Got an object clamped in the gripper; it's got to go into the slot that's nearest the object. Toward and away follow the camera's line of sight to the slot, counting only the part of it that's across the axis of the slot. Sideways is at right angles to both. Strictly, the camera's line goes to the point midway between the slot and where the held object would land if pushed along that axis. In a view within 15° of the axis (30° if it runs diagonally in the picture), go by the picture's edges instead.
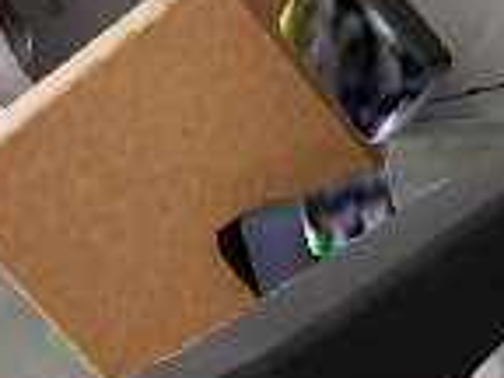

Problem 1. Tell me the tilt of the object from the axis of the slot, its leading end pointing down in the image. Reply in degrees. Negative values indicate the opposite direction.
10
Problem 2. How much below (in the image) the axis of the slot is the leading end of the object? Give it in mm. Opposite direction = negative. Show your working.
Leading end at (269, 260), slot at (267, 264)
Gap along the axis ≈ 1.5 mm
Pushed straight in, it lands at (265, 258)
Its miss has a component of 4.5 px up in the image
Scale that way ≈ 8.91 px/mm
Offset = 4.5 / 8.91 = 0.5 mm
=> -0.5
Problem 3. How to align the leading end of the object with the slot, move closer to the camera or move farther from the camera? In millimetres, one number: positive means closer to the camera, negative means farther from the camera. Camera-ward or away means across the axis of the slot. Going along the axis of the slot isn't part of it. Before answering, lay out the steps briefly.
Leading end at (269, 260), slot at (267, 264)
Gap along the axis ≈ 1.5 mm
Pushed straight in, it lands at (265, 258)
Its miss has a component of 3.8 px closer to the camera
Scale that way ≈ 7.32 px/mm
Offset = 3.8 / 7.32 = 0.5 mm
=> -0.5
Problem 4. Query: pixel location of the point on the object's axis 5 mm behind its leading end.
(290, 260)
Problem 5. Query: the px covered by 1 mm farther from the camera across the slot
7.3
